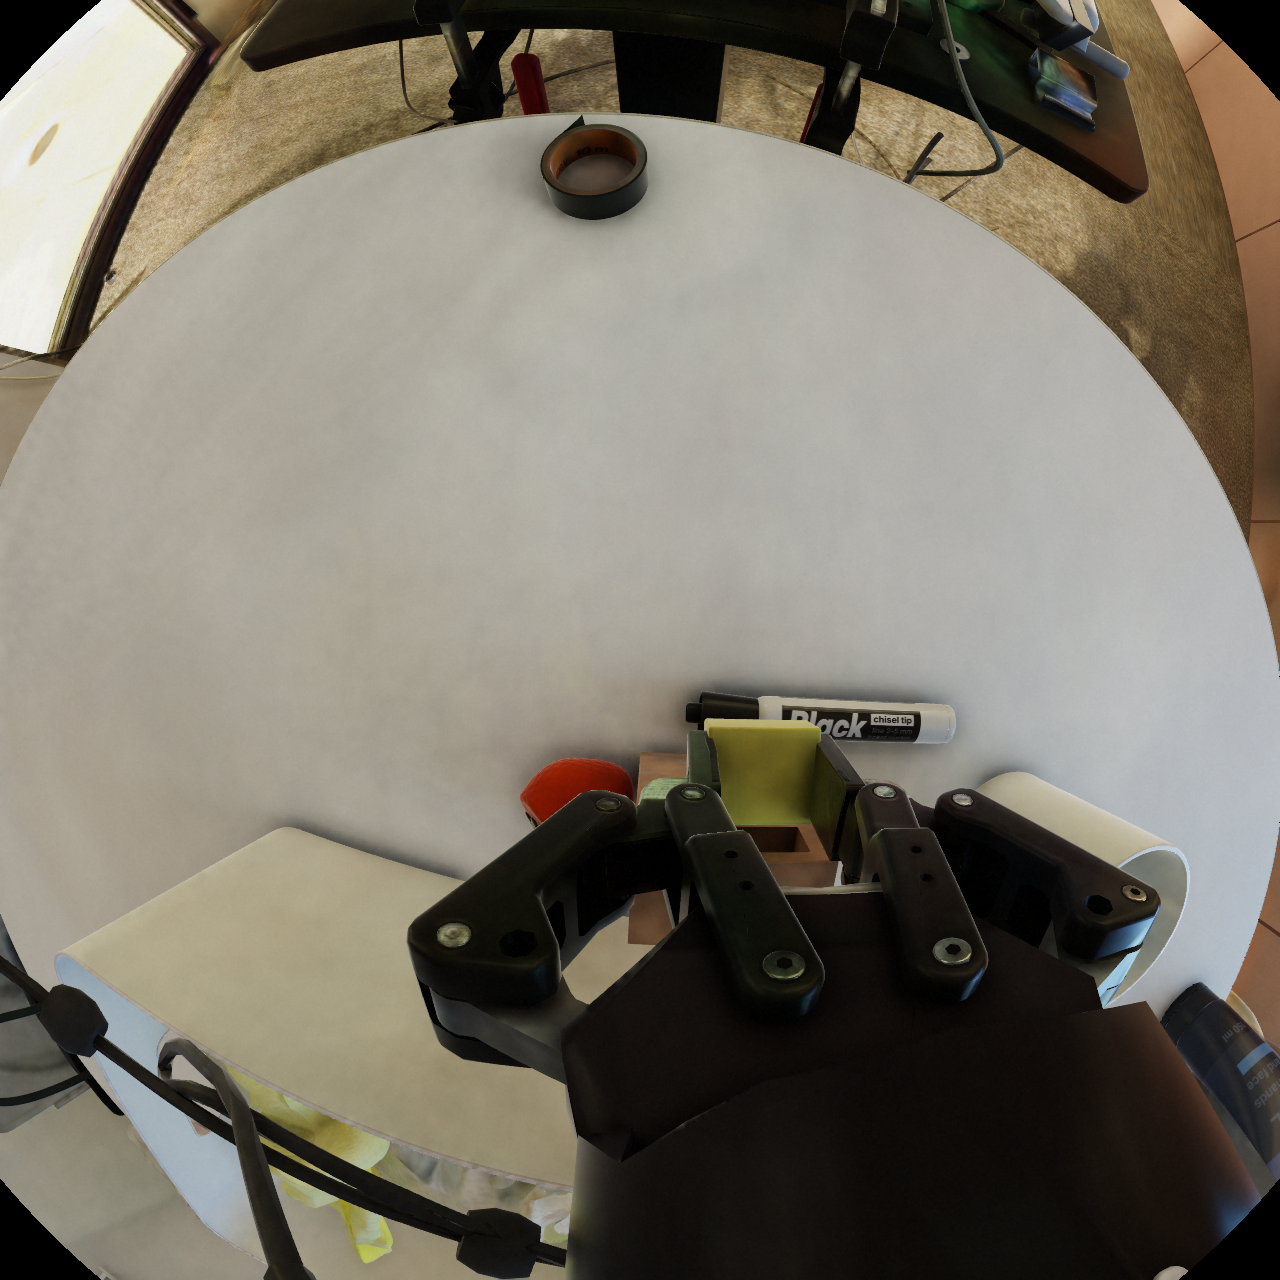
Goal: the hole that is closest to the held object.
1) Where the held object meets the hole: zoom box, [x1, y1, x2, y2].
[620, 670, 840, 890]
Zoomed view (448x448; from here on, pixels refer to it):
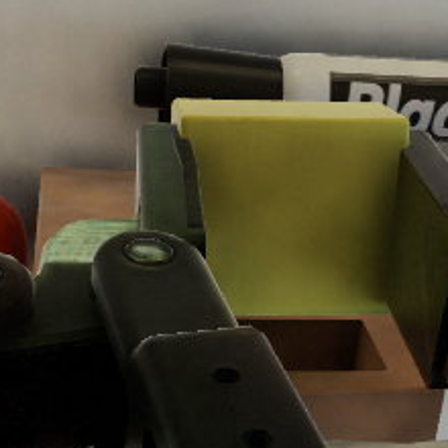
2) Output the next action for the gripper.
Tilt the held object's rear end 2° right and 7° closer to the camera, pivoting on its leading end. Shift the held object 5.7 mm farther from the camera. Then guide it straight in.
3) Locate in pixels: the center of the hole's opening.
[269, 344]
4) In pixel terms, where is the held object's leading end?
[275, 299]
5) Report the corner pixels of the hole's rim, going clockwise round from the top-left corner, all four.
[156, 316], [362, 319], [388, 370], [164, 369]
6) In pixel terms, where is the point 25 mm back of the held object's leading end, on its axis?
[286, 132]
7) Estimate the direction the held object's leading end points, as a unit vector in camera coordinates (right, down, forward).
[-0.03, 1.00, 0.02]
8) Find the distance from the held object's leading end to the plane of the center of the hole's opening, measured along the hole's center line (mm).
10.4 mm
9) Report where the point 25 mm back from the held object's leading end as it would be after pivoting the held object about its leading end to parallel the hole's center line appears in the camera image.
[293, 137]
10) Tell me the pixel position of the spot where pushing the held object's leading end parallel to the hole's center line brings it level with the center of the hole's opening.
[267, 361]
